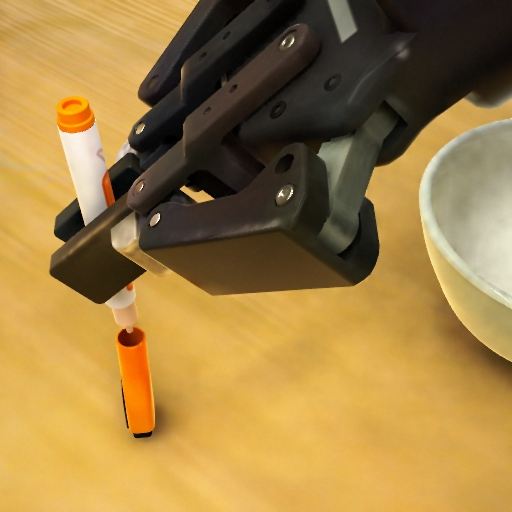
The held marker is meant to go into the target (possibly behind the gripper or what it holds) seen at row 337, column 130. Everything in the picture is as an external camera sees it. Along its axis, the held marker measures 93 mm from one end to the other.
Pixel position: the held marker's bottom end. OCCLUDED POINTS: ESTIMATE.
x=130, y=332

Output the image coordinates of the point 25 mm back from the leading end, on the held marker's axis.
x=118, y=281

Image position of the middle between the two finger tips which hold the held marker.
x=78, y=262

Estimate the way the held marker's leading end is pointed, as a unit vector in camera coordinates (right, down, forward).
[0.06, 0.72, 0.69]

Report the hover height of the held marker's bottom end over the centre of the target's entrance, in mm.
2.2

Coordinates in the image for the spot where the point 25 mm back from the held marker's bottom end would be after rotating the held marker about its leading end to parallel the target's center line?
x=123, y=280

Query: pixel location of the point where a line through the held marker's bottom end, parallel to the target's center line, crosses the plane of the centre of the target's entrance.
x=130, y=336

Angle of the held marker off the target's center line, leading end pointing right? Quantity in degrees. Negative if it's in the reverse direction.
4

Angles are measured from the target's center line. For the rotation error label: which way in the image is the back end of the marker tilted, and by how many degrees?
Left, 4°

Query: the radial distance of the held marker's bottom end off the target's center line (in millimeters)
0.3
